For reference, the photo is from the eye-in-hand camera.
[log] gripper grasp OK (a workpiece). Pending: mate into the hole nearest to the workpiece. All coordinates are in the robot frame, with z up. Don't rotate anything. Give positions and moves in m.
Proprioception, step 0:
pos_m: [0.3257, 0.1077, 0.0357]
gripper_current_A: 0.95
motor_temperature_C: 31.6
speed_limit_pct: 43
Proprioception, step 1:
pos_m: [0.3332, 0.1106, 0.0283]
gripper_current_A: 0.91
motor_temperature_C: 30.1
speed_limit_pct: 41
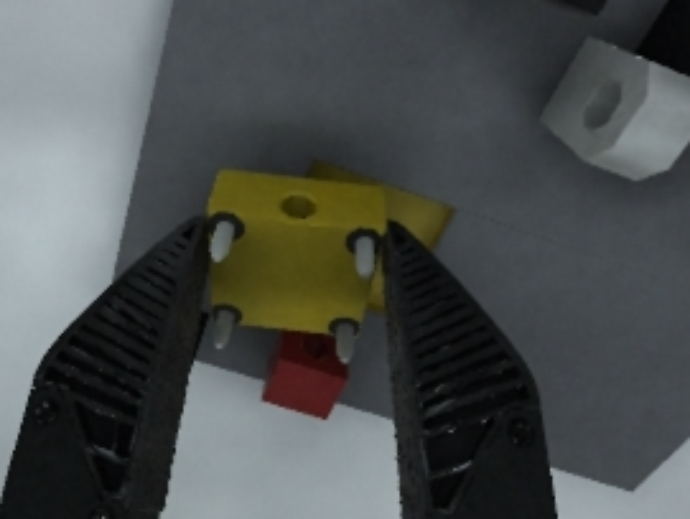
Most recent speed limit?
41%
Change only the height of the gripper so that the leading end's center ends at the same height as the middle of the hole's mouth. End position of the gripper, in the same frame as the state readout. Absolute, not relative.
[0.3332, 0.1106, 0.0214]
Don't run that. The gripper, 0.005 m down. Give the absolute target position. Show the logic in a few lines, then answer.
Now at [0.3332, 0.1106, 0.0283]
Move by [0.0000, 0.0000, -0.0050]
x: 0.3332 + 0.0000 = 0.3332
y: 0.1106 + 0.0000 = 0.1106
z: 0.0283 - 0.0050 = 0.0233
=> [0.3332, 0.1106, 0.0233]
